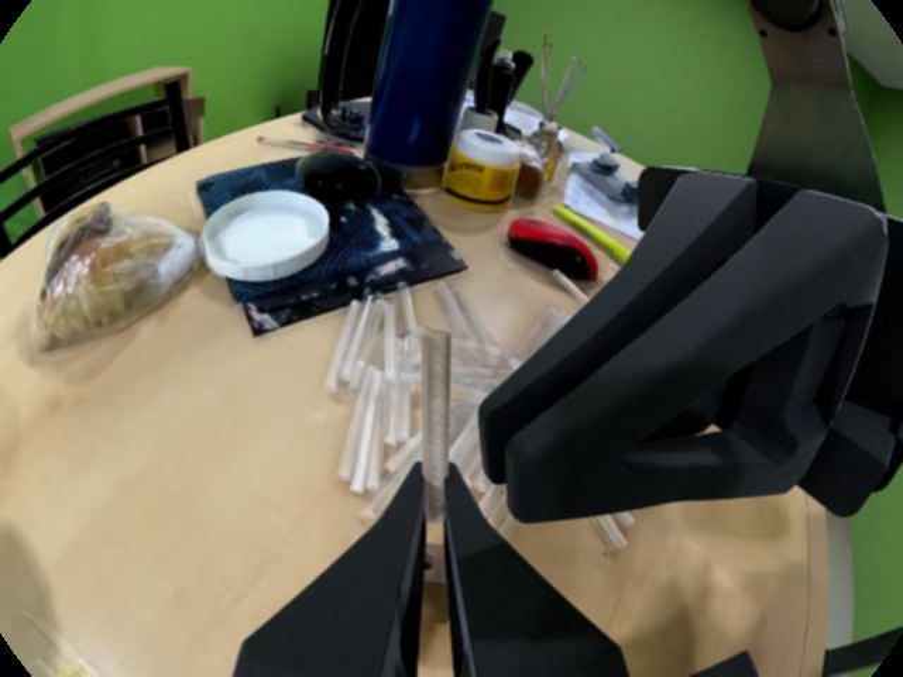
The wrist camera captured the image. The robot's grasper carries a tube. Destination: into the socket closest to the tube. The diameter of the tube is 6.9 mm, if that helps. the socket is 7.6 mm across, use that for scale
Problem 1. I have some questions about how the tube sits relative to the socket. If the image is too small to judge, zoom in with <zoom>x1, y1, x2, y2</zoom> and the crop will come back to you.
<zoom>330, 430, 550, 650</zoom>
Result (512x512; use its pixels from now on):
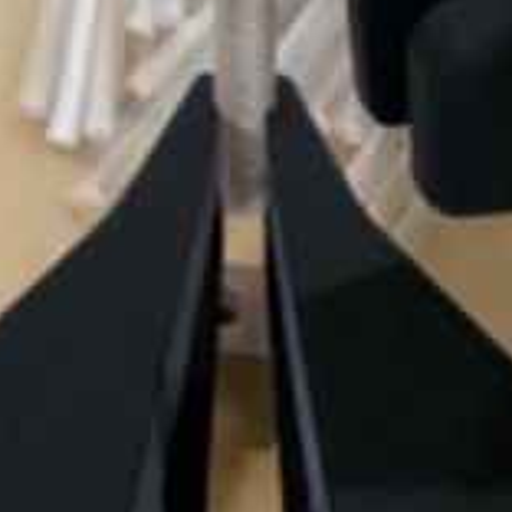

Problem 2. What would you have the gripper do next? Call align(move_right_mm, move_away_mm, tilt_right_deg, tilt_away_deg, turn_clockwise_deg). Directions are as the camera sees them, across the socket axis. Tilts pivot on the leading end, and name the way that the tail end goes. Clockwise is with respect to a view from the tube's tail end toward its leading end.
align(-2.8, 1.9, 3, -9, 0)

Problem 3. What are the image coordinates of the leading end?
(245,200)

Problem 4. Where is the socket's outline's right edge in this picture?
(242,307)

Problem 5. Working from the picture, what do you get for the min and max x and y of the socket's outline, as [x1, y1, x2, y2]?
[190, 285, 242, 326]

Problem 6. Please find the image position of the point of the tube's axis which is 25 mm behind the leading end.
(245,29)

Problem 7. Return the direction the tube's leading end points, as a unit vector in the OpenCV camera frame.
[-0.02, 0.97, 0.24]

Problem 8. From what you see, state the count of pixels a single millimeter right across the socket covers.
6.9

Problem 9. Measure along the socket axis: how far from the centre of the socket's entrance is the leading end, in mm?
28.3 mm

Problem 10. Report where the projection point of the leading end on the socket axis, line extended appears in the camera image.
(223,187)

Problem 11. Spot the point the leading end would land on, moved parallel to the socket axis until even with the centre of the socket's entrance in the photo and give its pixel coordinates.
(235,317)
